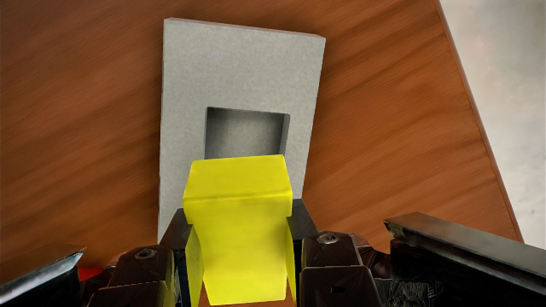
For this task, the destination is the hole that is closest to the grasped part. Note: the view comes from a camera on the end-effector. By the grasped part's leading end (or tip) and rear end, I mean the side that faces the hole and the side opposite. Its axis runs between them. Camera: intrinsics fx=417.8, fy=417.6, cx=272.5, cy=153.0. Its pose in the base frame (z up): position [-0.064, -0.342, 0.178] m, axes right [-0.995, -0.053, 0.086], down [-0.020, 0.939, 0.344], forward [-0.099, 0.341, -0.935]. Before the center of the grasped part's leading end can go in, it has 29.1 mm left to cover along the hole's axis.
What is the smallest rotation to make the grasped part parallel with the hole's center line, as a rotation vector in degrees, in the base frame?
[4, 0, 0]
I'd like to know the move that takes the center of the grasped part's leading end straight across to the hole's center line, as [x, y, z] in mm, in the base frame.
[0.6, -5.5, 0.0]
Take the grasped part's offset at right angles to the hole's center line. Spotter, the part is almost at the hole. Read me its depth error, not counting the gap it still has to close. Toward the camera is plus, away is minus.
-5.5 mm
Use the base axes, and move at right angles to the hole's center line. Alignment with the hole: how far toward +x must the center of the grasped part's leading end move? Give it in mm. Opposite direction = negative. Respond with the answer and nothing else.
0.6
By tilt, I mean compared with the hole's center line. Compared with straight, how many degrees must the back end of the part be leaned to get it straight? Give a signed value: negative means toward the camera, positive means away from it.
-4°
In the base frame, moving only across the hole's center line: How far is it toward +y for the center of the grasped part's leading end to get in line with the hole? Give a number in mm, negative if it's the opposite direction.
-5.5
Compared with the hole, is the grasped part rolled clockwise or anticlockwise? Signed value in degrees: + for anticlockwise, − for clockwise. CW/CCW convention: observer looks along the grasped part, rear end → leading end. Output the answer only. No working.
9
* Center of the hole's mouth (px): (241, 184)
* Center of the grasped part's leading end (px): (244, 232)
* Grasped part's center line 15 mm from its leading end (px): (244, 259)
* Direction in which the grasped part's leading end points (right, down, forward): [-0.07, -0.40, 0.91]
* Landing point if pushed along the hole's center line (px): (242, 196)
